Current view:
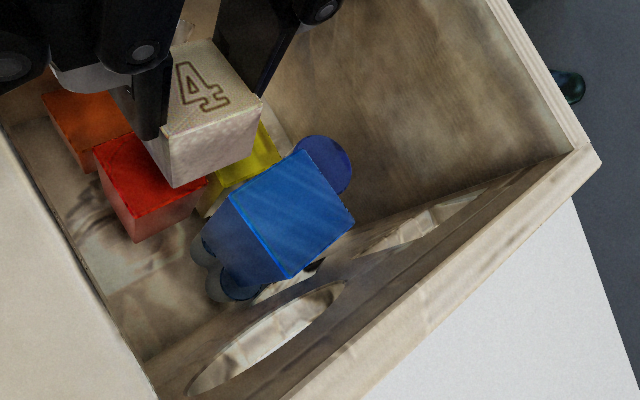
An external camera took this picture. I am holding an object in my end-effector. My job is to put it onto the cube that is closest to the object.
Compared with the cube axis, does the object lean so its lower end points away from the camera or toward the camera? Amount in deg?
toward, 10.7 degrees
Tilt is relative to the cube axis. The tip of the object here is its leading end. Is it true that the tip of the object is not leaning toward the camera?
No
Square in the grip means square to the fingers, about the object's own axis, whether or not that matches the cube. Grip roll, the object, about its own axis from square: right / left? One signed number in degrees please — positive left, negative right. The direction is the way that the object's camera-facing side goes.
+1.1
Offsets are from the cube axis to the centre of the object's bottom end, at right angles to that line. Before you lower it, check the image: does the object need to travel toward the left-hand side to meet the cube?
Yes
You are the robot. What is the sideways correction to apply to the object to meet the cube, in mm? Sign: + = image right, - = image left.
-10 mm
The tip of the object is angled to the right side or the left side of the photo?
It is angled to the right side.
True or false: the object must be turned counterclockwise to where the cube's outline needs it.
True
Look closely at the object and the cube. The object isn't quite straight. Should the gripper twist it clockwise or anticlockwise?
anticlockwise
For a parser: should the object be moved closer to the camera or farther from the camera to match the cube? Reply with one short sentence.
It should be moved closer to the camera.
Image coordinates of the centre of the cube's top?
(153, 165)
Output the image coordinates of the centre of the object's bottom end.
(192, 139)
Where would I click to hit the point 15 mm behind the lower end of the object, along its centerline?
(192, 111)
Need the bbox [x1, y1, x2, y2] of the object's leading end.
[128, 96, 251, 190]
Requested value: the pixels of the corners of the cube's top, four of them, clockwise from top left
(89, 146), (170, 116), (210, 183), (134, 220)
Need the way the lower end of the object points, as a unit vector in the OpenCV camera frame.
[-0.29, 0.45, 0.84]
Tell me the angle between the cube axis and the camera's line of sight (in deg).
19.7 degrees
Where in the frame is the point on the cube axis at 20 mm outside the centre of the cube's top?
(155, 143)
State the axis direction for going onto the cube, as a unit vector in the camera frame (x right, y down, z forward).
[-0.43, 0.26, 0.87]
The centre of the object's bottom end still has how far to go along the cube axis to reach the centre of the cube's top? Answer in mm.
12 mm
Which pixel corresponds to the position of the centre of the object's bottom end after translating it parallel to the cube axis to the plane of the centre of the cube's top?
(188, 152)
